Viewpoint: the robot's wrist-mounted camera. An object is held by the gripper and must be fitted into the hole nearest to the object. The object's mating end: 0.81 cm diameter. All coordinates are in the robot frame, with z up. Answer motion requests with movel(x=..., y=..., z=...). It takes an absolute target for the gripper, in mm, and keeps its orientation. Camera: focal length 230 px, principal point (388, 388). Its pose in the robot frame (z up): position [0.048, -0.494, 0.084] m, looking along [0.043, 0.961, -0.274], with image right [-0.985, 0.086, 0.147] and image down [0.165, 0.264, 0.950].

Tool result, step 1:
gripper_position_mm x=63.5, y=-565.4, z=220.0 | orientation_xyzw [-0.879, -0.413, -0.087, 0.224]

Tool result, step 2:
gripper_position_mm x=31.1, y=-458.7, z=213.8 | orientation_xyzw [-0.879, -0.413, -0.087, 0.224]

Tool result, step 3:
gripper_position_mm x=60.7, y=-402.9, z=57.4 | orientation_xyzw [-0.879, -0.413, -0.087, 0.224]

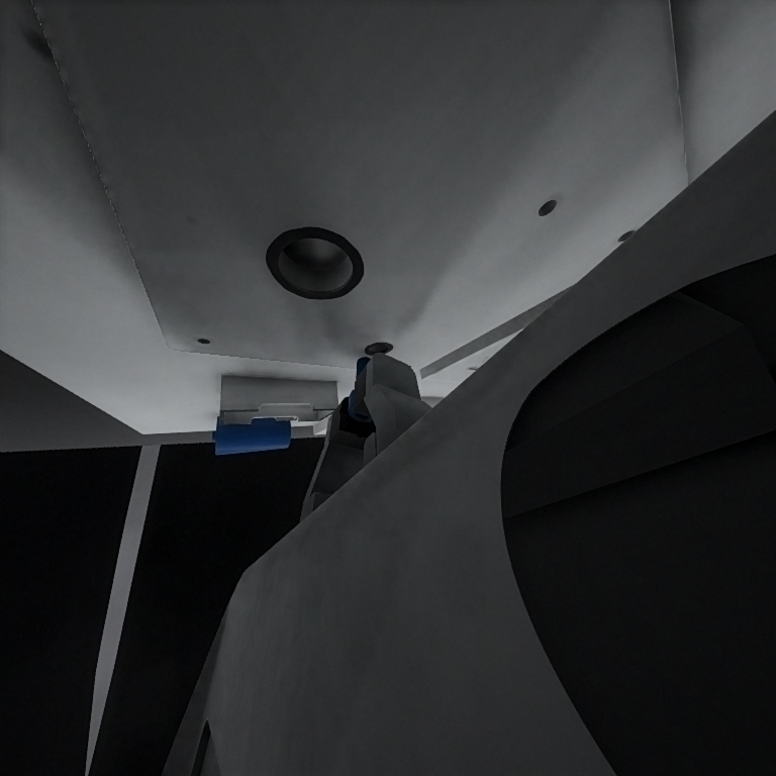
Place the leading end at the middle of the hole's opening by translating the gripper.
movel(x=53.5, y=-407.3, z=53.6)

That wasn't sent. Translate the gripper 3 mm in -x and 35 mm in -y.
movel(x=57.7, y=-437.9, z=57.4)
